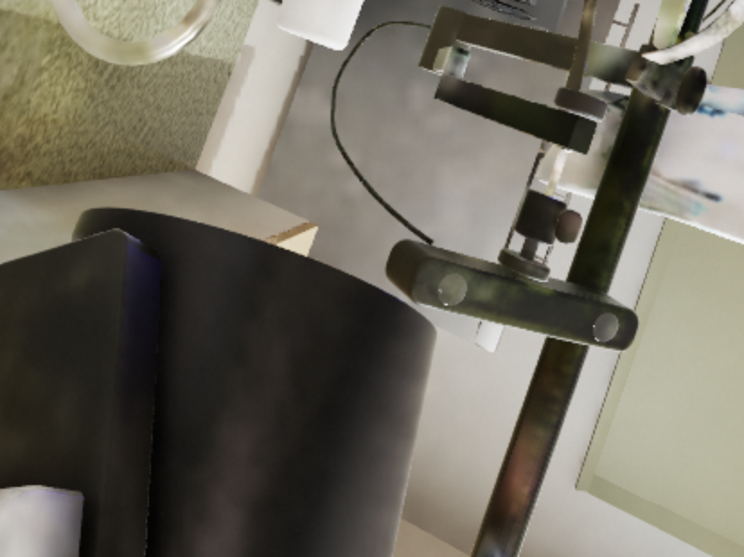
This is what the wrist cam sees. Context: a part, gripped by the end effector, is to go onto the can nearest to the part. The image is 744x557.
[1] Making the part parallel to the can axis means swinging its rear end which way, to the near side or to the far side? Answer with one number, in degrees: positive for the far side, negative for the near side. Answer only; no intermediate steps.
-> 24
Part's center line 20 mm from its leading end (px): (206, 431)
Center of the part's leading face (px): (253, 278)
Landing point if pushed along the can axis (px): (339, 49)
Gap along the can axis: 34.1 mm
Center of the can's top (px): (308, 39)
